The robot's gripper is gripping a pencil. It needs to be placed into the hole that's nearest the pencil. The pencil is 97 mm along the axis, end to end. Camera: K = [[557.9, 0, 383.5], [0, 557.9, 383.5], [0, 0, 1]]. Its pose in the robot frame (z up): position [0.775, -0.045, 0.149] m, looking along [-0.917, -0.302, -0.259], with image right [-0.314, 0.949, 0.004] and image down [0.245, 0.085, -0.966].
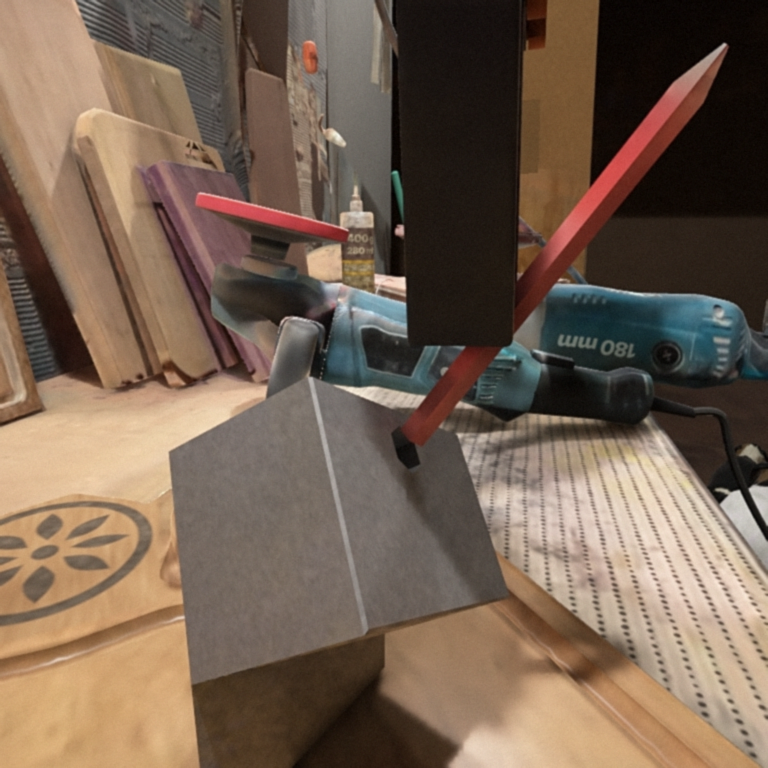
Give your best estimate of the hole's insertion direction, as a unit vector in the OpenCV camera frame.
[-0.82, 0.41, 0.39]
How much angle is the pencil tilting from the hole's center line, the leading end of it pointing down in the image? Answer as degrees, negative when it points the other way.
25
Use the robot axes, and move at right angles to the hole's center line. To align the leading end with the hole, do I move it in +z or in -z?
-z
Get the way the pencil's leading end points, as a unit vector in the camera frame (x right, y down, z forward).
[-0.57, 0.76, 0.33]
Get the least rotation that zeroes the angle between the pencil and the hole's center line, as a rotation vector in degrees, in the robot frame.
[-25, 2, -3]
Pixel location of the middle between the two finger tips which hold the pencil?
[464, 325]
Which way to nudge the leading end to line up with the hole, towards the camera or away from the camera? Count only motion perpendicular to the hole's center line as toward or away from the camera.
Towards
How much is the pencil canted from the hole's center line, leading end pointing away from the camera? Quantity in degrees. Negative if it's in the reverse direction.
2
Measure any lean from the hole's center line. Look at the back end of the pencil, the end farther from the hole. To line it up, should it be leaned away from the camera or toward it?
Away
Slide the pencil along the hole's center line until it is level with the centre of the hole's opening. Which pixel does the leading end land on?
[405, 439]
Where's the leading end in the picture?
[412, 435]
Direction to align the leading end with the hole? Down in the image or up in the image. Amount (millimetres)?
Down, 2 mm
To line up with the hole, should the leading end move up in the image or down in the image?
Down
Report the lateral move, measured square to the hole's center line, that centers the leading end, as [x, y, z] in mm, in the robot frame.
[2.6, 0.9, -1.6]
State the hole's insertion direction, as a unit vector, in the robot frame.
[0.00, -0.87, -0.50]
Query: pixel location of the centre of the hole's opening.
[406, 449]
